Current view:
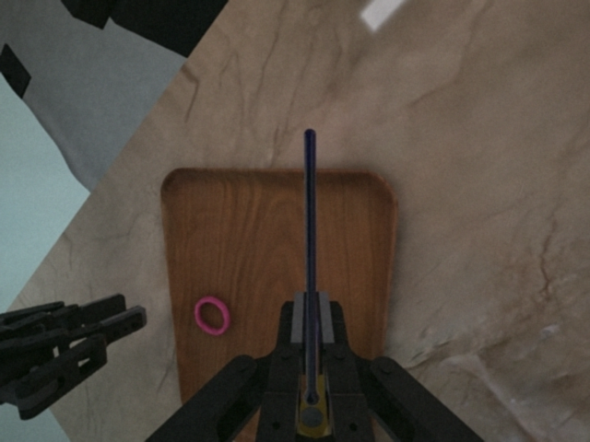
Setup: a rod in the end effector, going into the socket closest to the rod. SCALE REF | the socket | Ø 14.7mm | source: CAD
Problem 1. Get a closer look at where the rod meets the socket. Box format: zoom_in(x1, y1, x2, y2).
zoom_in(240, 302, 380, 442)
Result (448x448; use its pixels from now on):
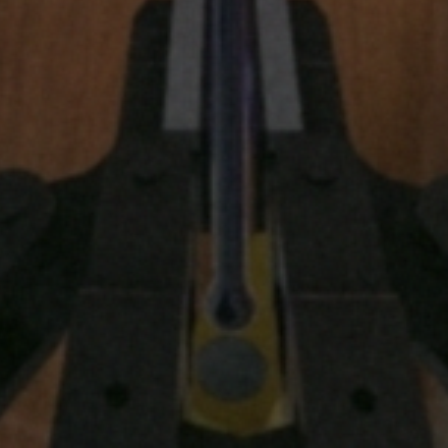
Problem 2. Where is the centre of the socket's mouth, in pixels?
(230, 367)
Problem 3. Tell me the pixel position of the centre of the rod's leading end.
(230, 321)
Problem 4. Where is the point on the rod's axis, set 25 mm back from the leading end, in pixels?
(229, 209)
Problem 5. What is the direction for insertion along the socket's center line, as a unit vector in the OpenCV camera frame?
[-0.02, 0.98, 0.22]
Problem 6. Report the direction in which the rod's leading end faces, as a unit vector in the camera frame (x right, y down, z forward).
[0.02, 0.98, 0.21]
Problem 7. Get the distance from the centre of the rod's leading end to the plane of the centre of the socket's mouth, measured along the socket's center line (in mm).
26
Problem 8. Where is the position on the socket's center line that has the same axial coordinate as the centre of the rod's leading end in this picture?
(234, 266)
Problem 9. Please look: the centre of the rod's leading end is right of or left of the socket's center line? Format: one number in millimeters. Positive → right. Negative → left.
0
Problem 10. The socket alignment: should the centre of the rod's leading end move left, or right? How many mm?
0 mm
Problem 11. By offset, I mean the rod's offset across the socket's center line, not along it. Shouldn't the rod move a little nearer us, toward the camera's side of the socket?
No
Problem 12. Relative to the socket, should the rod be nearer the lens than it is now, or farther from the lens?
Farther
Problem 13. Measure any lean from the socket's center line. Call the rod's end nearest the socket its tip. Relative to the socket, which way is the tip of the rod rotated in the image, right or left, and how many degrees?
Right, 2 degrees
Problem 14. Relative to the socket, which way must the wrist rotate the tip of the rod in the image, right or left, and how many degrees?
Left, 2 degrees
